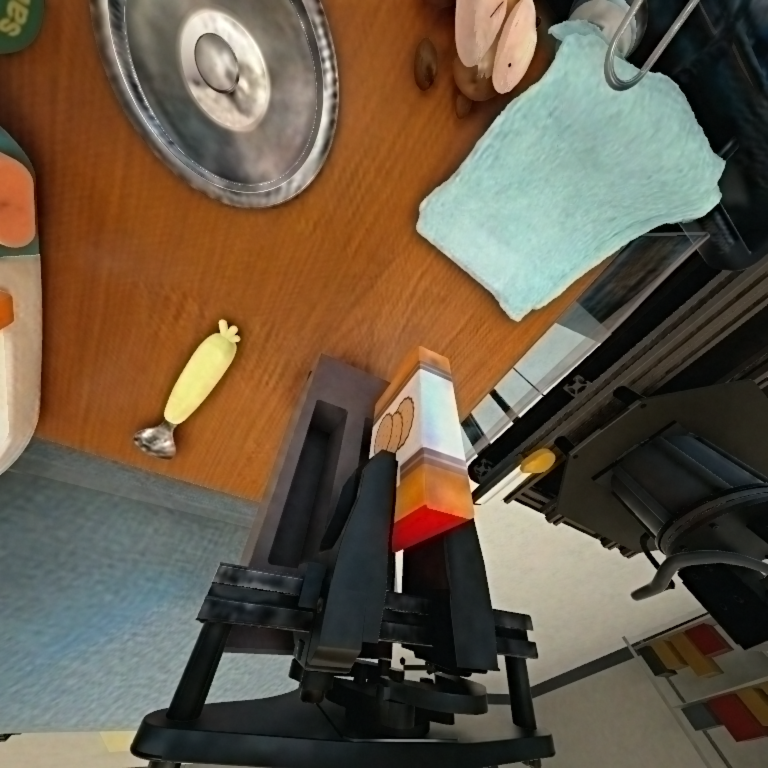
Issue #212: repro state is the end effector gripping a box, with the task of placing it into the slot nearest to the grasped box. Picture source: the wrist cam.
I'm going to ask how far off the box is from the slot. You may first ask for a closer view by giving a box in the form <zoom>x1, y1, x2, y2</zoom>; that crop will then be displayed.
<zoom>230, 350, 530, 650</zoom>
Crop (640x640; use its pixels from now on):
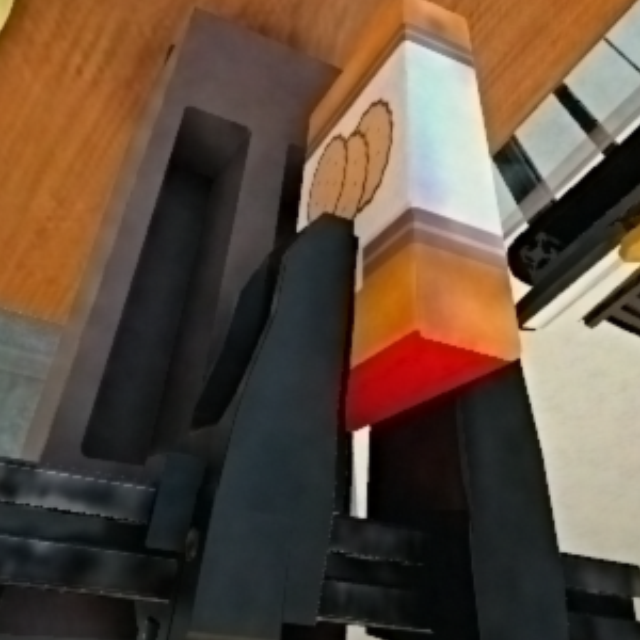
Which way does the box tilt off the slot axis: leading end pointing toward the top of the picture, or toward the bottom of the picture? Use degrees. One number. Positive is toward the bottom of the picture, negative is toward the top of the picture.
+4
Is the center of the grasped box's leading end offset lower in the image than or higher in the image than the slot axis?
Higher
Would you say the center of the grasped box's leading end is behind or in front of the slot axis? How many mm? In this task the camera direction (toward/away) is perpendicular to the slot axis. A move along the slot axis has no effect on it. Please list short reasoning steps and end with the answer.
Leading end at (328, 245), slot at (304, 287)
Gap along the axis ≈ 6.6 mm
Pushed straight in, it lands at (315, 255)
Its miss has a component of 25.8 px away from the viewer
Scale that way ≈ 3.72 px/mm
Offset = 25.8 / 3.72 = 6.9 mm
Final answer: Behind, 6.9 mm
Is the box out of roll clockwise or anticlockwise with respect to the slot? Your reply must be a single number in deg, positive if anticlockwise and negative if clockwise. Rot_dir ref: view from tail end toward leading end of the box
-1
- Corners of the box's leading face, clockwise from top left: (309, 114), (364, 135), (356, 434), (272, 417)
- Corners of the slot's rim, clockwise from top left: (288, 141), (346, 163), (328, 494), (239, 480)
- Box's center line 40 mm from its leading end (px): (424, 152)
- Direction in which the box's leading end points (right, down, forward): [-0.43, 0.62, 0.65]
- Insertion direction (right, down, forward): [-0.48, 0.56, 0.67]
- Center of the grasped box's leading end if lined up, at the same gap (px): (318, 278)
